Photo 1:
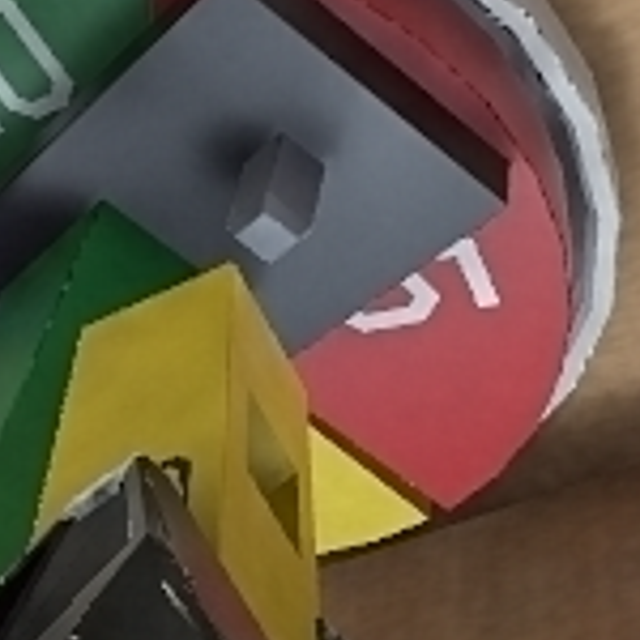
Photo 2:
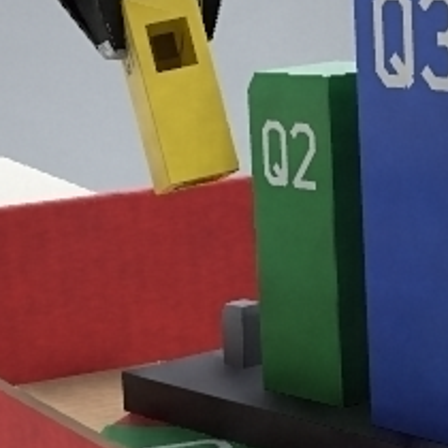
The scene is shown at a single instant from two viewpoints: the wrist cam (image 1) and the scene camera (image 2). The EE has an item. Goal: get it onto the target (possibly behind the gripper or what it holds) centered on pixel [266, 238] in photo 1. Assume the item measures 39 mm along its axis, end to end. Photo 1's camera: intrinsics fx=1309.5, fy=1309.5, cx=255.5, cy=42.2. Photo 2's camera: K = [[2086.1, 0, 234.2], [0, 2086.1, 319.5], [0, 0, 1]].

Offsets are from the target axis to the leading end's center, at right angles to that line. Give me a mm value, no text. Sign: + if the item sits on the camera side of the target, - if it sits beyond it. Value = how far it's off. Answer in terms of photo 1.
7
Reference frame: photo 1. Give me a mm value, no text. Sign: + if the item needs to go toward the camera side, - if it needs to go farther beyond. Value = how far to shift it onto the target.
-7
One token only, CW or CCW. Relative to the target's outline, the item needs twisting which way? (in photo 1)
CCW
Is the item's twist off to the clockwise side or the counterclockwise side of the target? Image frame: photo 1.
clockwise
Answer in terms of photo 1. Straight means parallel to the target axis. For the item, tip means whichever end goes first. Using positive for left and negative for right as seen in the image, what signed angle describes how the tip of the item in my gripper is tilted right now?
6.8°
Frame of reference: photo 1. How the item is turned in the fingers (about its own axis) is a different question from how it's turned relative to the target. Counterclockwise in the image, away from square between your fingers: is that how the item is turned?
No
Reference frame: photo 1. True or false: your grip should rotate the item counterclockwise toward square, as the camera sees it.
True
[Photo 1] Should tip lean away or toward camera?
toward
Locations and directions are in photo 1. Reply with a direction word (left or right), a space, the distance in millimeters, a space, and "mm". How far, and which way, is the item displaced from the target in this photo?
left 3 mm
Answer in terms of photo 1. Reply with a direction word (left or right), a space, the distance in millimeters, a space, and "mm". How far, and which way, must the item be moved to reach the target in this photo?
right 3 mm
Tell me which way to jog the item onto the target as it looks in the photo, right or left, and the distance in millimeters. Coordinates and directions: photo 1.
Right, 3 millimeters
